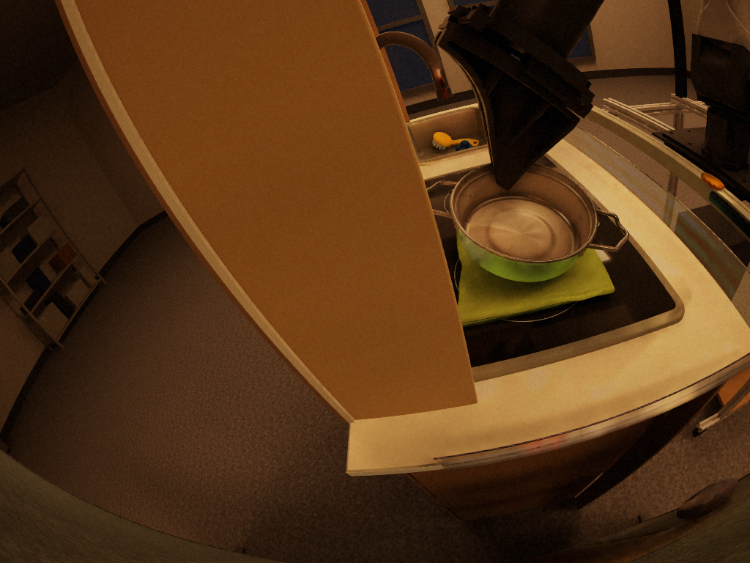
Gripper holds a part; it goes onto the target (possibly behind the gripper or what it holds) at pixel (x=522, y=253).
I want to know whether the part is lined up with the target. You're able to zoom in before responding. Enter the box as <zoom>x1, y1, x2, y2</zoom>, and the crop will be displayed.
<zoom>360, 70, 650, 360</zoom>
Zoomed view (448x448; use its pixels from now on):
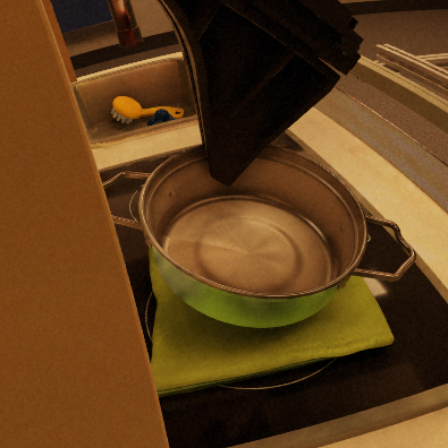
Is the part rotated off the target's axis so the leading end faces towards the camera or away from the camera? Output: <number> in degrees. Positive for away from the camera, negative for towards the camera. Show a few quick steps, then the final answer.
Leading end at [248, 255]
20 mm back along its center line: [253, 222]
If it were straight, that would be at [244, 218]
The difference has a component of 3.8 px towards the camera
At about 1.26 px/mm, that's 3.8 / 1.26 = 3.0 mm
Its back end leans asin(3.0 / 20) = 9° that way, so its leading end points away from the camera
So: 9
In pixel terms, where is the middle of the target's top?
[251, 283]
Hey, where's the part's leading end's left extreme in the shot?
[158, 250]
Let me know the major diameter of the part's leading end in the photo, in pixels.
179 px
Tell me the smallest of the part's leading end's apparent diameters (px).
129 px
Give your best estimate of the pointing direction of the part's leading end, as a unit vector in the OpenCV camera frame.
[0.21, 0.60, 0.77]
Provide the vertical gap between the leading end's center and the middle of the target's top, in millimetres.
15.9 mm
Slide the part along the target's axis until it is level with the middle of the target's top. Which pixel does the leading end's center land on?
[250, 282]
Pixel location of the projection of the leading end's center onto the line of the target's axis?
[249, 256]
